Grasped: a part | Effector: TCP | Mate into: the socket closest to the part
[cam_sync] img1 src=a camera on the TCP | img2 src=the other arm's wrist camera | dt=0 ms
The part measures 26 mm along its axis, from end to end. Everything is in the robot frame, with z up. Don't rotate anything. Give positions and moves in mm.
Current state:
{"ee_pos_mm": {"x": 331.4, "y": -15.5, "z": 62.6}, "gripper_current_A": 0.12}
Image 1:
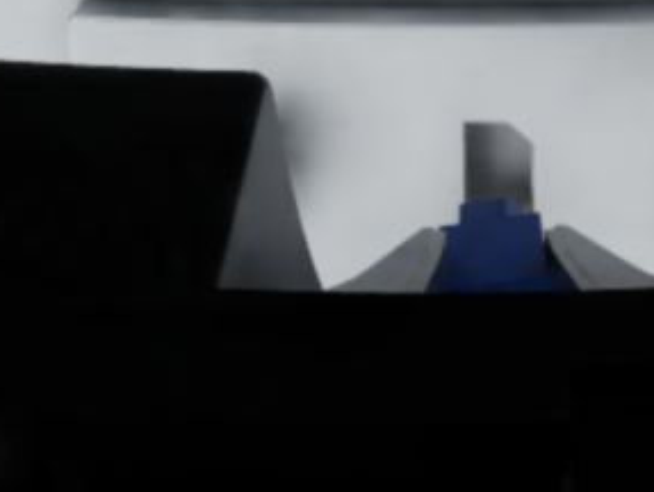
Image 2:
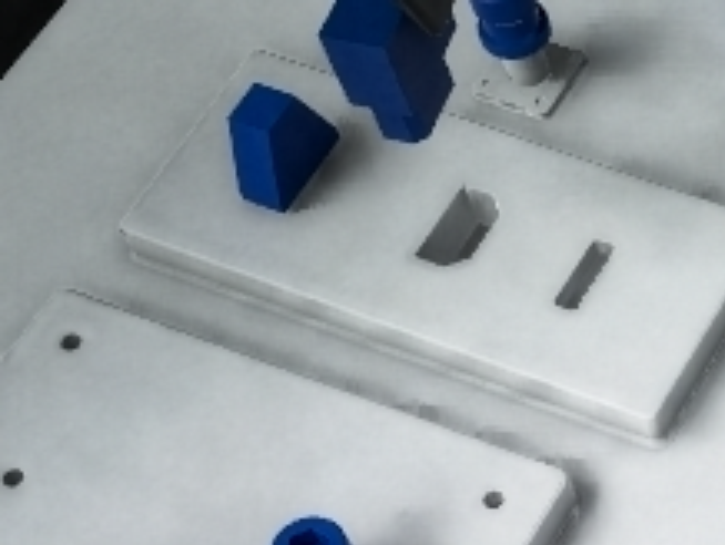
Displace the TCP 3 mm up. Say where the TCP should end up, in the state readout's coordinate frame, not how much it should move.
{"x": 331.4, "y": -15.5, "z": 65.6}
